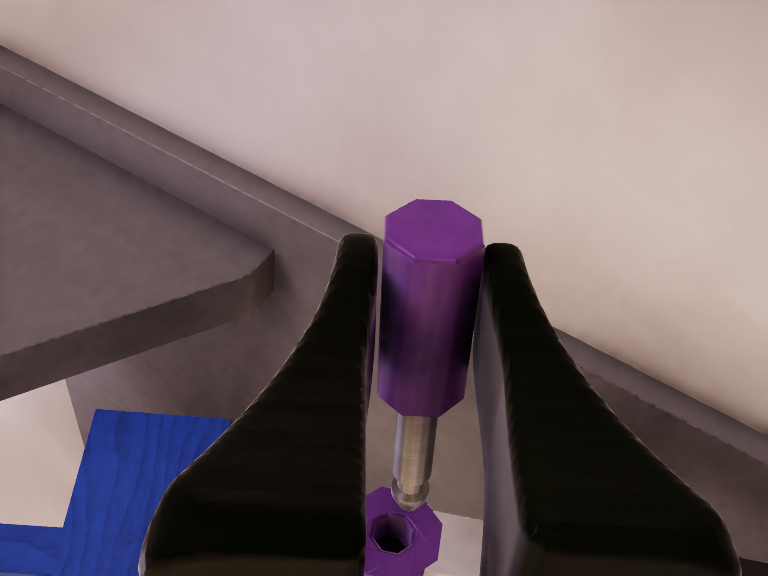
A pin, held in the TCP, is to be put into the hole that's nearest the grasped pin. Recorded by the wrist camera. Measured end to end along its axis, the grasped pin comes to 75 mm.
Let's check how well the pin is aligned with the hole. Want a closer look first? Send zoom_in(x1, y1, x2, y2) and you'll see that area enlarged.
zoom_in(320, 376, 520, 576)
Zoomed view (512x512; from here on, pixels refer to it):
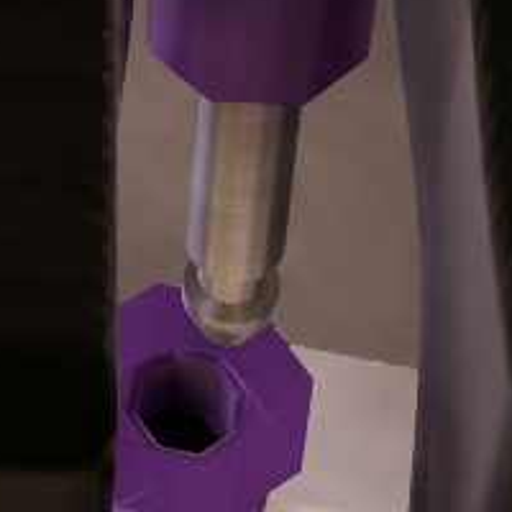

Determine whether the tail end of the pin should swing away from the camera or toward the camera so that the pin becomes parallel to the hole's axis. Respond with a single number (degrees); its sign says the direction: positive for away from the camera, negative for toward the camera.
-5

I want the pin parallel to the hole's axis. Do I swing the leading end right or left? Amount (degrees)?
Left, 4°
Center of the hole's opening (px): [187, 402]
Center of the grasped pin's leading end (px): [227, 327]
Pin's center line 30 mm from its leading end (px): [249, 93]
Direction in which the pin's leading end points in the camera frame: [-0.04, 0.74, 0.67]
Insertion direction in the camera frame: [-0.09, 0.67, 0.73]
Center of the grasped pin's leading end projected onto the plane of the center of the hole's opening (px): [209, 406]
